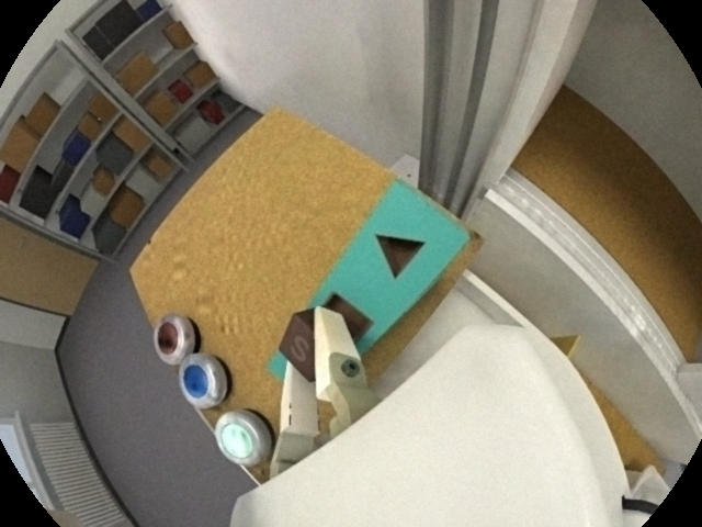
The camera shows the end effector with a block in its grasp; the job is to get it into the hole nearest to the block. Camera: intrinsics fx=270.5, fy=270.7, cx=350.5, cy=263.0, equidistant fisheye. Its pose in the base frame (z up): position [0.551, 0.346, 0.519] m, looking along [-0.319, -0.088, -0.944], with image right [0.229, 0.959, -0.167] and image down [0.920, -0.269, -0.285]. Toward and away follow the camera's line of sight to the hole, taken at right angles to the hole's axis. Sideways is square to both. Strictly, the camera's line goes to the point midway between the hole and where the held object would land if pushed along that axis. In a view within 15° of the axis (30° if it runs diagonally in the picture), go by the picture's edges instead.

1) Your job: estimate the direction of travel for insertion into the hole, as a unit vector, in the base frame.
[-0.51, 0.32, -0.80]
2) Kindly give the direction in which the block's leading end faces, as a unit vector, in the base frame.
[-0.19, 0.45, -0.87]
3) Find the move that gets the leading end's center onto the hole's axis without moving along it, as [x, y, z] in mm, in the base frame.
[-0.5, -0.5, 0.1]
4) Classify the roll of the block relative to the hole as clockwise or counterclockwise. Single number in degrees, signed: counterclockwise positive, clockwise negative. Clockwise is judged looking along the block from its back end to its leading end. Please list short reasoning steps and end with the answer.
Across its leading end, its midline runs from (317,320) to (350,350)
Matched to the hole, that would run from (318,318) to (348,353)
So it's rolled about 10° counterclockwise
Answer: +10
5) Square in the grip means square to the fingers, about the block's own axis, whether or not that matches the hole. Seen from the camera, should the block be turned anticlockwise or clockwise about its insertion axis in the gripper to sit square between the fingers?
Clockwise
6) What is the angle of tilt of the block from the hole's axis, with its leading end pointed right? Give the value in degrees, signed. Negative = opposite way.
+19
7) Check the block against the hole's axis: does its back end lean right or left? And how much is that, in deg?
left, 19°
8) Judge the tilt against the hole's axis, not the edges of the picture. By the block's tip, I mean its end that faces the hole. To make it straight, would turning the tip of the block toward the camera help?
Yes
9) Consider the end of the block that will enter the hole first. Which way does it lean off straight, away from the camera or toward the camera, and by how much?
Away from the camera, 6°
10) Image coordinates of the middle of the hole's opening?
(341,322)
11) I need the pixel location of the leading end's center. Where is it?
(333,335)
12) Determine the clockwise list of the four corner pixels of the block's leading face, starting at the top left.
(326,303), (361,333), (340,366), (308,337)
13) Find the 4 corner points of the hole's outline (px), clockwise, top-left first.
(334,292), (372,322), (347,349), (312,322)
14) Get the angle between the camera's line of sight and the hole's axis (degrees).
38°
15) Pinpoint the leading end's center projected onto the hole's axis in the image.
(332,335)
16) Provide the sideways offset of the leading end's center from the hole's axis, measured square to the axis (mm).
0.7 mm
